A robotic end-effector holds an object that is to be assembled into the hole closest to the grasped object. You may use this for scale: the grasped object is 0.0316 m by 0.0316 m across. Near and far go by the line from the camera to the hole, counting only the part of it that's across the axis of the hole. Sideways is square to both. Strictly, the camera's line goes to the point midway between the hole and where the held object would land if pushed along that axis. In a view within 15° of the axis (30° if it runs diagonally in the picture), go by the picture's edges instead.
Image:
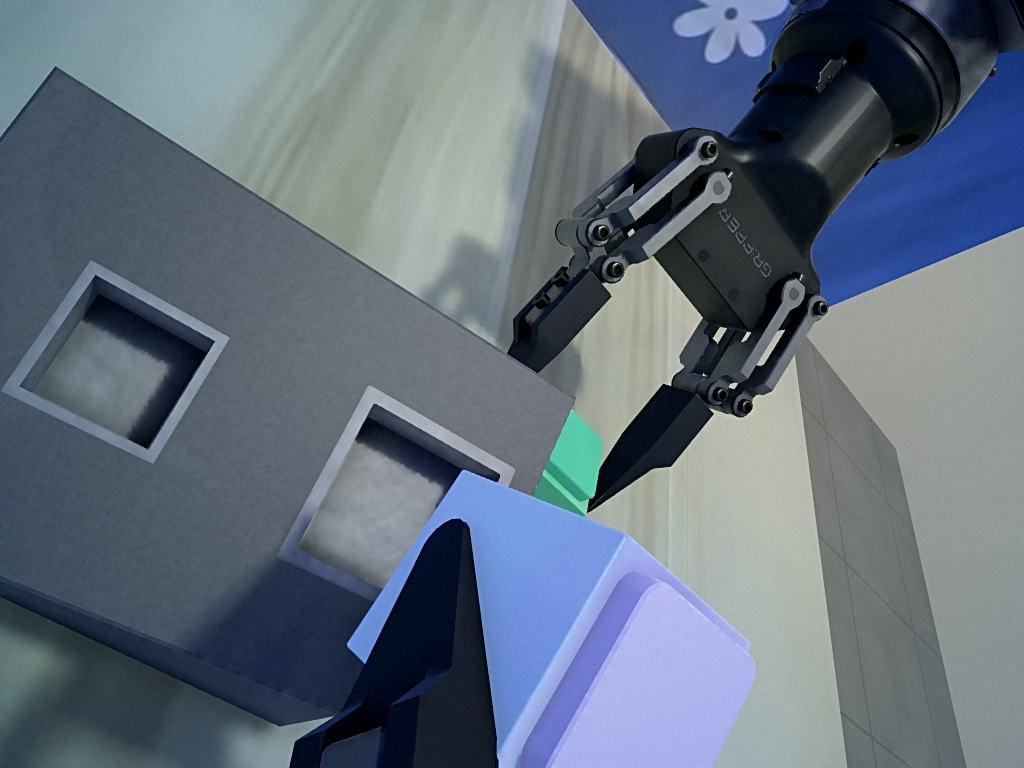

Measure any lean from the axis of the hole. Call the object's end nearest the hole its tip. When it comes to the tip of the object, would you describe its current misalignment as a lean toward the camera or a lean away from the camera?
Toward
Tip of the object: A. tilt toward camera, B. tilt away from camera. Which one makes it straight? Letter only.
B
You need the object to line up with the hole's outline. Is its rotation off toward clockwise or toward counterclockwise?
It's off toward clockwise.
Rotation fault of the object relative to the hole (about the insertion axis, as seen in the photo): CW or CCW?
CW
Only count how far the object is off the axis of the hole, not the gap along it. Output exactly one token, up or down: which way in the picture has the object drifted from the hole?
down
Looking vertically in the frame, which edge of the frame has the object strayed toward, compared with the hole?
The bottom edge
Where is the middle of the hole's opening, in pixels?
(405, 509)
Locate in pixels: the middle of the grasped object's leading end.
(473, 599)
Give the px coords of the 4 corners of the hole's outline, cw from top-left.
(374, 402), (501, 474), (435, 615), (295, 549)
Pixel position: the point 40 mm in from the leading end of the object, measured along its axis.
(644, 710)
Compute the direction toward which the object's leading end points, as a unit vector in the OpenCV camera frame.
[-0.56, -0.11, 0.82]
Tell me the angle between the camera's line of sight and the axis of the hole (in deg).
18.9°
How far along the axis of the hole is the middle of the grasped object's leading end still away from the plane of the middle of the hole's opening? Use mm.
38 mm
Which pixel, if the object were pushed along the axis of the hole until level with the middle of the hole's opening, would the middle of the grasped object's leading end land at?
(401, 568)
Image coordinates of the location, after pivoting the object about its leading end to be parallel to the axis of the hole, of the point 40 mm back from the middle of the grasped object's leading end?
(607, 656)
